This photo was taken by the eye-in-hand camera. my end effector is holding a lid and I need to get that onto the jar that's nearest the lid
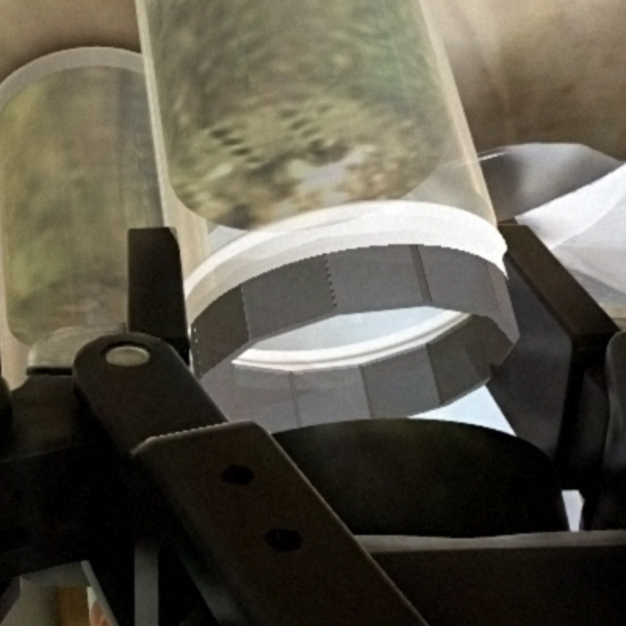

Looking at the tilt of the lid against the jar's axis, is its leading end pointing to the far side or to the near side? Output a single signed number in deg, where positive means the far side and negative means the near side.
+5
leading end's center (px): (355, 501)
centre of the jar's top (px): (357, 377)
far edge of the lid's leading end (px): (369, 562)
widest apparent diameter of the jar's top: 328 px
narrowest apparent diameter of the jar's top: 119 px
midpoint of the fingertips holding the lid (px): (319, 281)
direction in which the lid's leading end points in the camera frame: [-0.03, -0.82, 0.57]
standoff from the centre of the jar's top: 17 mm
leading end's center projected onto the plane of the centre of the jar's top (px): (329, 382)
